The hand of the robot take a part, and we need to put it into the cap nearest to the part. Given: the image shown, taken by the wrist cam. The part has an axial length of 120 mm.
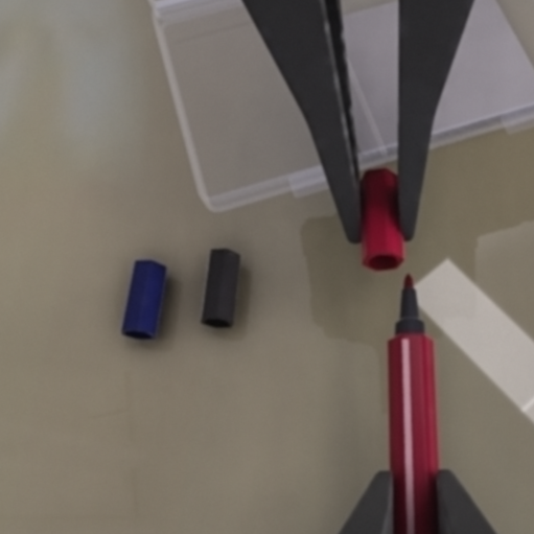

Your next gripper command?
Move the part 6.4 mm to the left and 8.2 mm away from the viewer. Then push it straight in.
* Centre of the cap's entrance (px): [383, 262]
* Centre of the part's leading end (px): [408, 273]
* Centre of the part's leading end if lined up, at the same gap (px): [384, 288]
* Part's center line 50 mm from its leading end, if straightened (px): [420, 479]
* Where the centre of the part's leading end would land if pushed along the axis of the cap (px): [406, 245]
